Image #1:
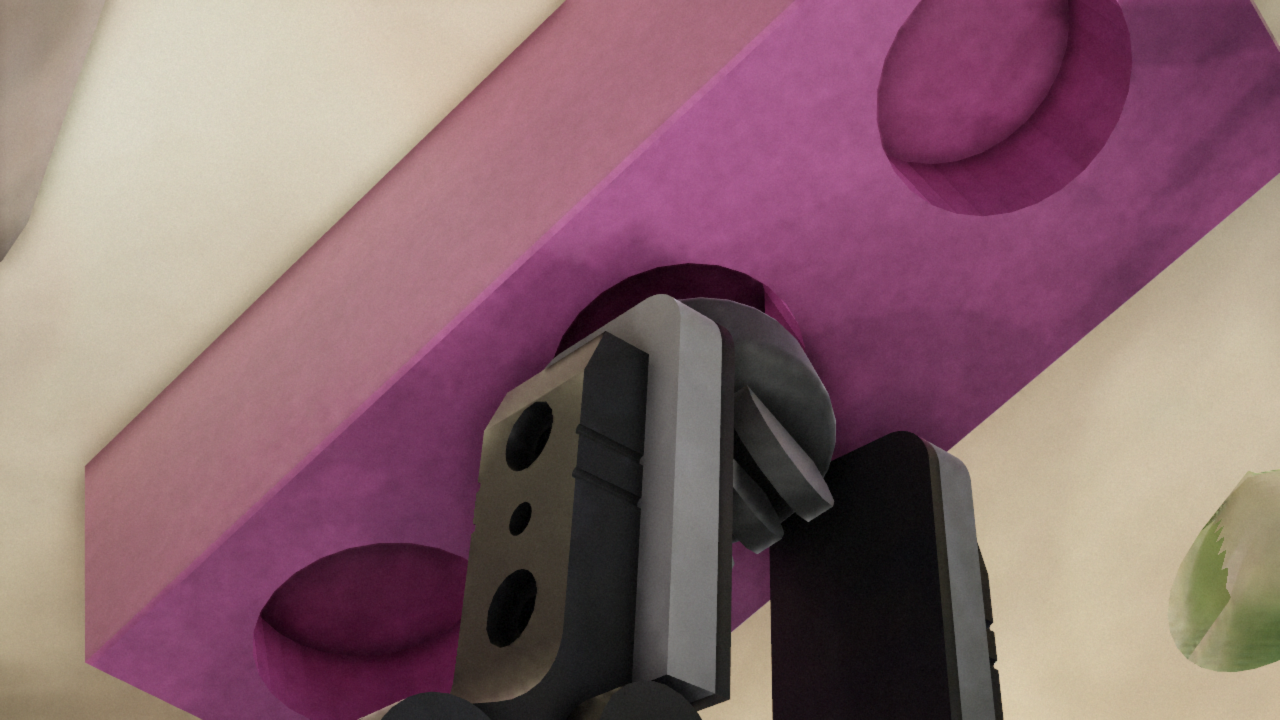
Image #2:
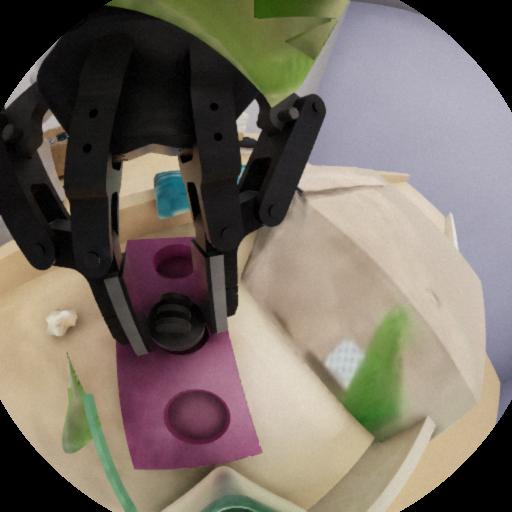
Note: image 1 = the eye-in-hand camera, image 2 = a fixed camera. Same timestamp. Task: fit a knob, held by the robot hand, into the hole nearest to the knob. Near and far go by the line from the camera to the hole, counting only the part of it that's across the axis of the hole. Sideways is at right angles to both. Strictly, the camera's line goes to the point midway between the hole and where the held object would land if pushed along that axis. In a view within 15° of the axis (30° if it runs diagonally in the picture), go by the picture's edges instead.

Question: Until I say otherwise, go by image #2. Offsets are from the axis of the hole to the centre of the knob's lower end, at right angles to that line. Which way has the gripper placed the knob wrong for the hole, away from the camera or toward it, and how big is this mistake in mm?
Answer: Away from the camera, 1.0 mm.
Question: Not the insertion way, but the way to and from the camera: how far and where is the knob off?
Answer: 1.0 mm too far from the camera
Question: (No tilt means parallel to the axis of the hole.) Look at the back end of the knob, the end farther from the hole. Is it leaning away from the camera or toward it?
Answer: Away
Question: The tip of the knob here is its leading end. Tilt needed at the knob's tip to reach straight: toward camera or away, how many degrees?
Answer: Away, 3°
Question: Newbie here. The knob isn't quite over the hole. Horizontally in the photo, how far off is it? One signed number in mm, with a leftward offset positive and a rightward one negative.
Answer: +1.9 mm
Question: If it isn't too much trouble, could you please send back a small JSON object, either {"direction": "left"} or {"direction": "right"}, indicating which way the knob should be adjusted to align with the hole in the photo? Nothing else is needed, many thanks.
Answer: {"direction": "right"}
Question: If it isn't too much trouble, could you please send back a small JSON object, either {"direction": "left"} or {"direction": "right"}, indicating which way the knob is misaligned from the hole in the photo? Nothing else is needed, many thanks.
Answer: {"direction": "left"}
